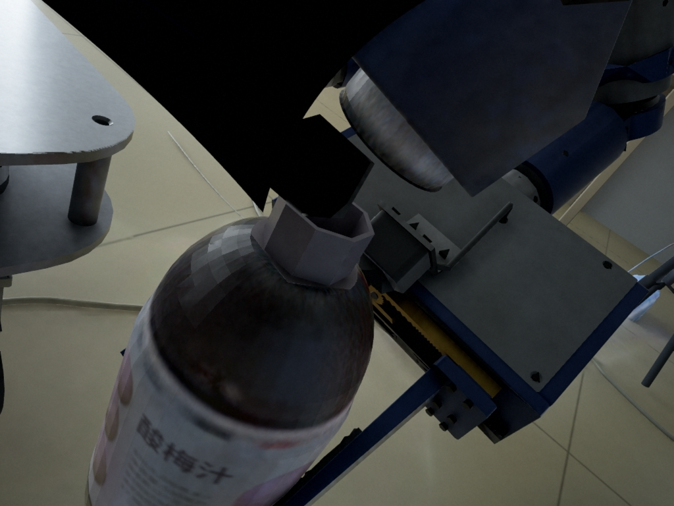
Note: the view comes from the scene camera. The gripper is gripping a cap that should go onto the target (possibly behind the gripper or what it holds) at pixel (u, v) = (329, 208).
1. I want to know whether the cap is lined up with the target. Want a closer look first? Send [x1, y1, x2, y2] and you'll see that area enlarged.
[250, 20, 530, 300]
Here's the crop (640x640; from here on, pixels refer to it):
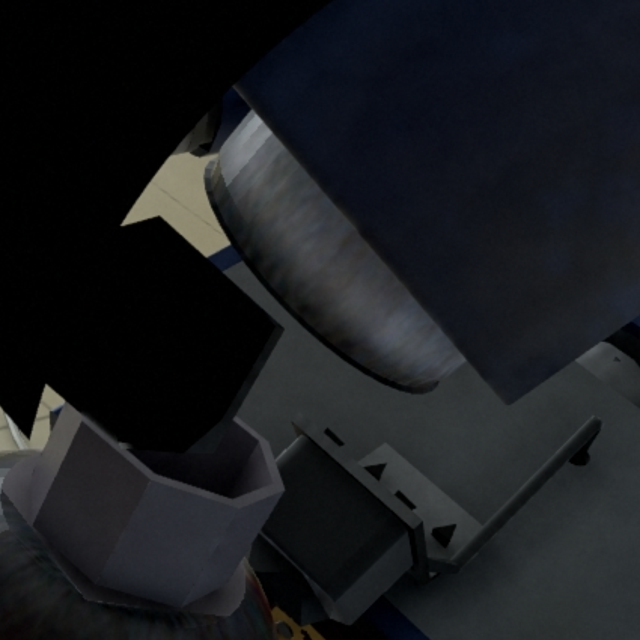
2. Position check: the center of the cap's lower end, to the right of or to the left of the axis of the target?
Right
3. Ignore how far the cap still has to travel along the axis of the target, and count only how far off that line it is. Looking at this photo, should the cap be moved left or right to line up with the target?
It should be moved left.
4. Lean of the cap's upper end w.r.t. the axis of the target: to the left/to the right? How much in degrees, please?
Right, 13.6°
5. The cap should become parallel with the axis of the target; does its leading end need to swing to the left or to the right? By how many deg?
Right, 13.6°
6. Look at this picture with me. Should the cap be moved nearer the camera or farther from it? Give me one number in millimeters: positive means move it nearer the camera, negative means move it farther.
-0.9 mm
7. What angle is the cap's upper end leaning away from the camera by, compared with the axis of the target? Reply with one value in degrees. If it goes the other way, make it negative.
-3.8
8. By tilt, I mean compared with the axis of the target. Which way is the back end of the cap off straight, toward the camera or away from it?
Toward the camera, by 3.8°.
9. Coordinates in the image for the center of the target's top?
[182, 430]
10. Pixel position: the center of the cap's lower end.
[328, 271]
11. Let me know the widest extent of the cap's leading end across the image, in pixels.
320 px
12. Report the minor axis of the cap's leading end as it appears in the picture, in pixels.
101 px
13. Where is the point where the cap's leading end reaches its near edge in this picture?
[299, 324]
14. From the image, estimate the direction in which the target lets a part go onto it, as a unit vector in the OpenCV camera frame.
[-0.44, 0.74, 0.51]
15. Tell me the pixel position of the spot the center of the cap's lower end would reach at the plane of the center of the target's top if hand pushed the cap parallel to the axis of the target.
[221, 456]
